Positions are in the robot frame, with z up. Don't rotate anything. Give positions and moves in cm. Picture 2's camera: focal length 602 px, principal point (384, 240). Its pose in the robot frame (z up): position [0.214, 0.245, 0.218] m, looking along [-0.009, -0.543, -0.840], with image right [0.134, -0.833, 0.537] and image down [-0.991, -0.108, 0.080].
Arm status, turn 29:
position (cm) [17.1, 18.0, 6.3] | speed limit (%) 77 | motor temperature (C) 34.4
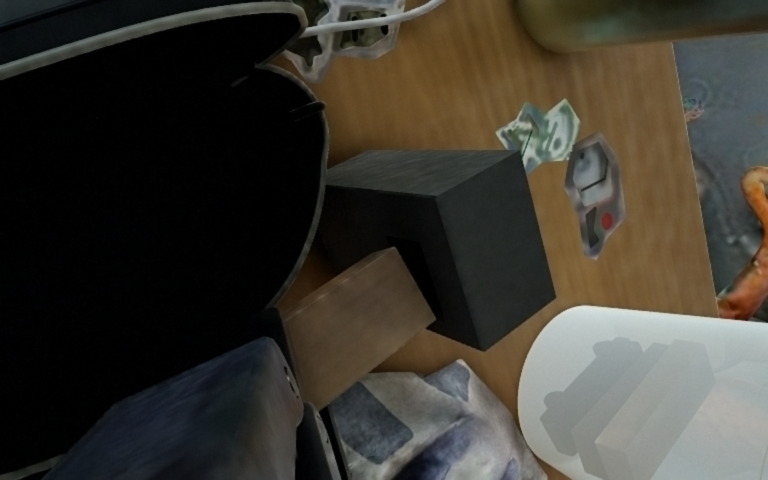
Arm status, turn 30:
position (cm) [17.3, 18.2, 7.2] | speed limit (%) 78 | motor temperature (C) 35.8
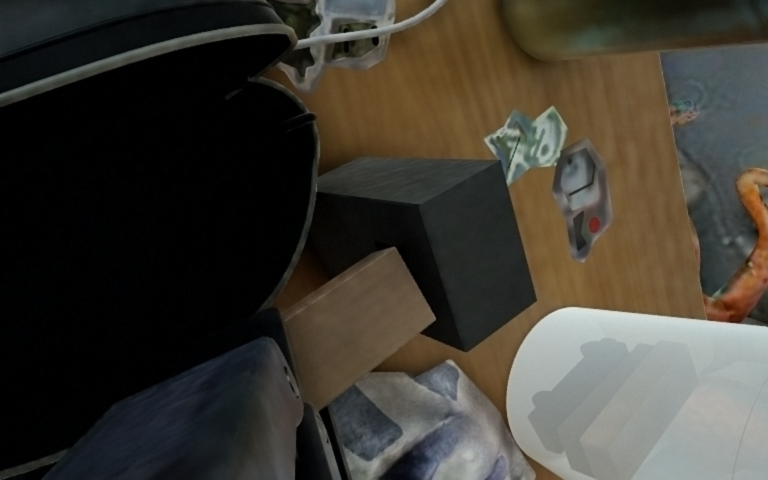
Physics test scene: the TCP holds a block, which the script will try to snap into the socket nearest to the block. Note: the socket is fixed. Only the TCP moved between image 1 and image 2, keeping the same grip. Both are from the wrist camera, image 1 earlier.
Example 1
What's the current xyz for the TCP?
[17.3, 18.2, 7.2]
